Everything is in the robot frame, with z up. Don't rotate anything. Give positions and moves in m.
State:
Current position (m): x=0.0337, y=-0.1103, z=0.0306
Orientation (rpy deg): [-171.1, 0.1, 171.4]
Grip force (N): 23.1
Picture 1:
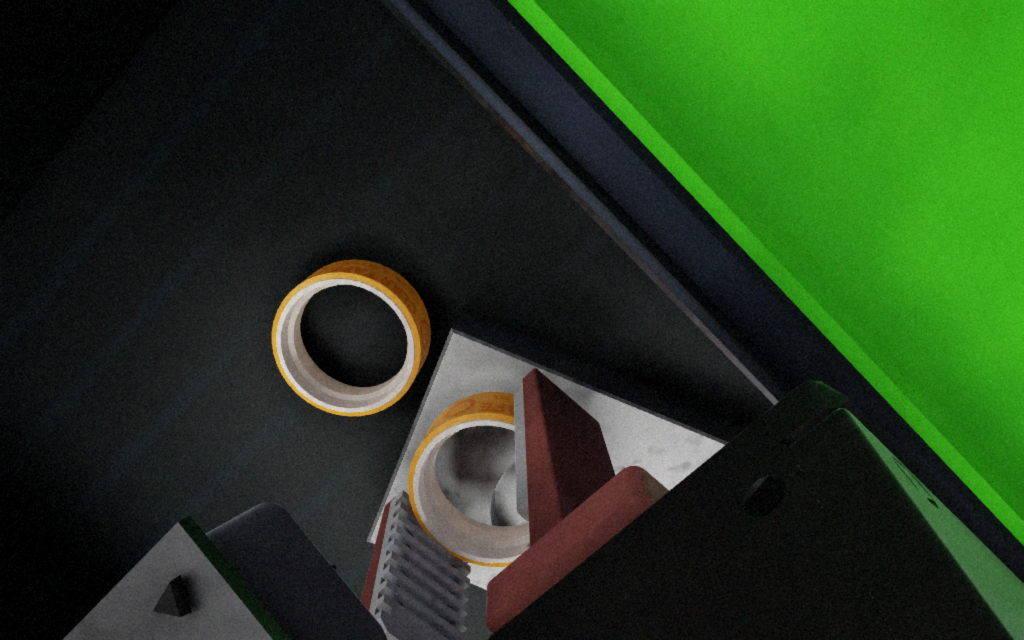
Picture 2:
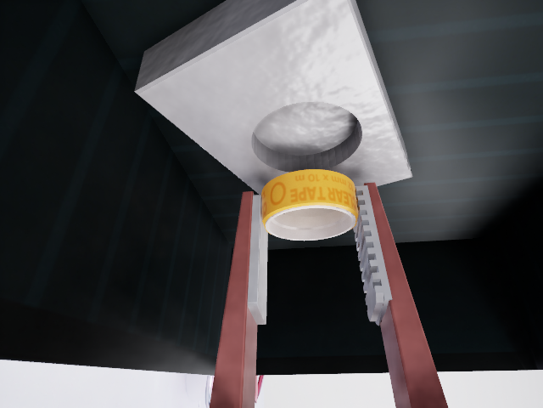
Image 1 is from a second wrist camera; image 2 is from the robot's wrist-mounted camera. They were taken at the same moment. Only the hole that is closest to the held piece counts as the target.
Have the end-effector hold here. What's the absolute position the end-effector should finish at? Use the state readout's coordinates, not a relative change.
x=0.0337, y=-0.1103, z=0.0306
